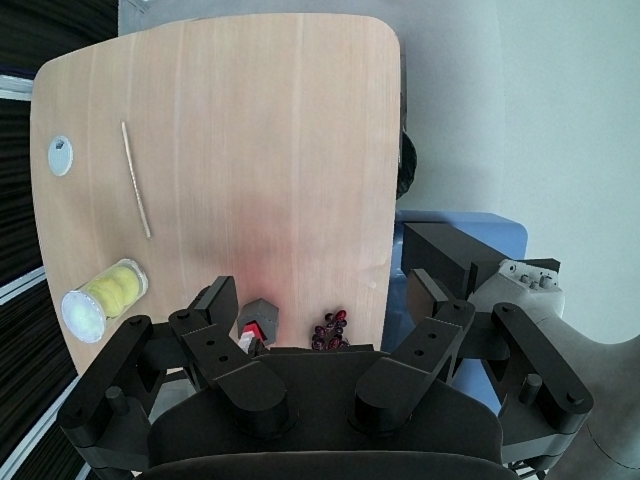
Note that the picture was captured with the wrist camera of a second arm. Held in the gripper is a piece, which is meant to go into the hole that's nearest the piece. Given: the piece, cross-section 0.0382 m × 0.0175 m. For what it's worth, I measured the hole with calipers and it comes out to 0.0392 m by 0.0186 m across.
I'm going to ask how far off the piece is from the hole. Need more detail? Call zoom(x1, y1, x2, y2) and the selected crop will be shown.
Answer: zoom(210, 300, 310, 400)
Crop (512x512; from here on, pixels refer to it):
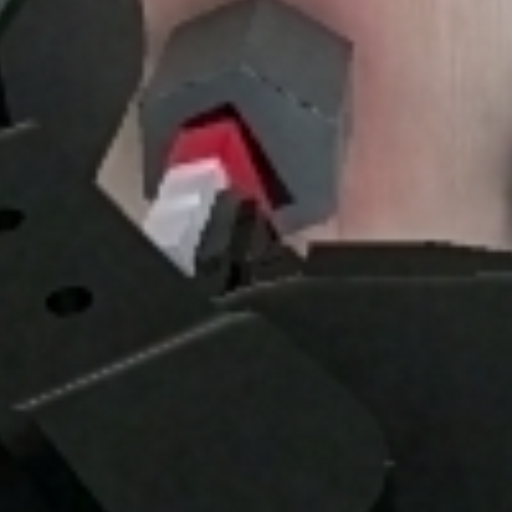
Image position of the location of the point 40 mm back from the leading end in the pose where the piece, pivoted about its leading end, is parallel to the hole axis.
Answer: [207, 261]
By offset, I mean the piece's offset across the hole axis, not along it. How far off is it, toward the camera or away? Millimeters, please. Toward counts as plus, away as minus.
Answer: +3 mm
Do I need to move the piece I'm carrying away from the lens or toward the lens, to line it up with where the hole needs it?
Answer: I need to move it away from the lens.
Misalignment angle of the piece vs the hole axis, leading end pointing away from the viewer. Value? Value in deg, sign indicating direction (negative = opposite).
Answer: 3
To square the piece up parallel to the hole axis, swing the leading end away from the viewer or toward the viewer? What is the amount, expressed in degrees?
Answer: toward, 3°
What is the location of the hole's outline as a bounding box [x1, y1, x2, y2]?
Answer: [178, 100, 296, 222]
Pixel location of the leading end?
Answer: [230, 181]
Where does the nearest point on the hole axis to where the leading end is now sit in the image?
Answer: [230, 189]
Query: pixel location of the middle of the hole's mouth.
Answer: [238, 162]
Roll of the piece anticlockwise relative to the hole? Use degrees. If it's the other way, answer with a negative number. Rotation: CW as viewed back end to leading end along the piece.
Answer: -8
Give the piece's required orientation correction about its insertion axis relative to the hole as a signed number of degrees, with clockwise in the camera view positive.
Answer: -8°
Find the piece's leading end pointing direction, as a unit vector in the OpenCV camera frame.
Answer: [0.00, -0.20, 0.98]
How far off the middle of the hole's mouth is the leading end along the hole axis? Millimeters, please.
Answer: Can't tell exactly at this size: probably 6 to 55 mm. A closer look would settle it.
